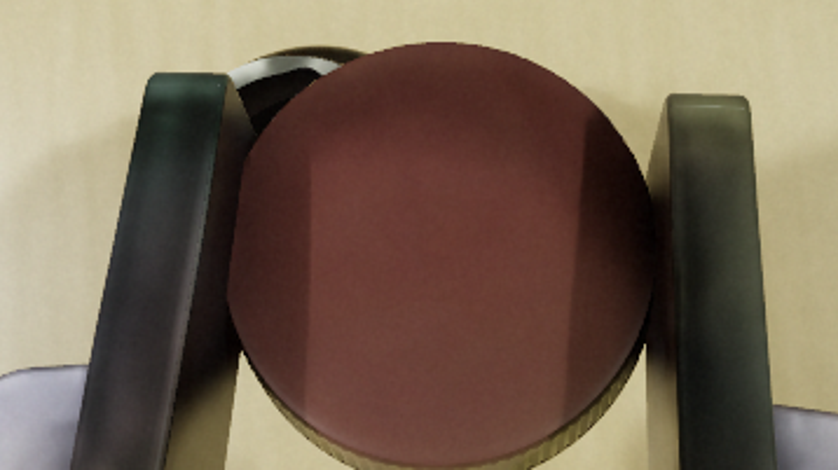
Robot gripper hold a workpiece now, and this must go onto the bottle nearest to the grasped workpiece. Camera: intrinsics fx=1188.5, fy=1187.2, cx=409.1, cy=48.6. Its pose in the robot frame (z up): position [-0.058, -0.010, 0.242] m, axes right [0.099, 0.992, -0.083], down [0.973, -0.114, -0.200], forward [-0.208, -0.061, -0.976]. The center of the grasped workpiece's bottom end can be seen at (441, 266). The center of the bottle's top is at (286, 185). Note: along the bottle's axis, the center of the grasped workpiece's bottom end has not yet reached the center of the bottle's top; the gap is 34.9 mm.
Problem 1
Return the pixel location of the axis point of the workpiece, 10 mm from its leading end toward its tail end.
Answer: (436, 238)
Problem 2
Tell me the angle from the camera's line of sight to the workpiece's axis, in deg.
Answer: 15°
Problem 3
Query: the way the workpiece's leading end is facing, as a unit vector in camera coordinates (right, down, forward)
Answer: [0.07, 0.42, 0.90]
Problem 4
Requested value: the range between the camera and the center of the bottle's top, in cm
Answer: 15.8 cm
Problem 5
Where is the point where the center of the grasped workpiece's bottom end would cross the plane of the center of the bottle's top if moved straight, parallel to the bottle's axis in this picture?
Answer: (457, 272)
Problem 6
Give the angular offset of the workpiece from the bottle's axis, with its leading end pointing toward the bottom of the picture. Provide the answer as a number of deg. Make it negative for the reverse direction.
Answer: 14
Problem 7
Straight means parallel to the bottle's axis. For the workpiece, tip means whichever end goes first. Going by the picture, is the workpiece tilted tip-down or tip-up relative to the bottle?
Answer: tip-down
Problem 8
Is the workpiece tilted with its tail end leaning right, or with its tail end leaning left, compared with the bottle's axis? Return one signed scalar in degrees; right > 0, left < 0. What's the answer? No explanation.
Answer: 1
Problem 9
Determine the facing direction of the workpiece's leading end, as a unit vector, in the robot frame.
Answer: [0.23, -0.03, -0.97]
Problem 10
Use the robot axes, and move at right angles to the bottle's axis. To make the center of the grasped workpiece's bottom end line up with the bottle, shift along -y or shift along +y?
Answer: -y
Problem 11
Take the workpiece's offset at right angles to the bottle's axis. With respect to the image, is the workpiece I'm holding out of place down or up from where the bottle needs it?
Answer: down
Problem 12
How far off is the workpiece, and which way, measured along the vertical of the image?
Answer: 11.4 mm toward the bottom
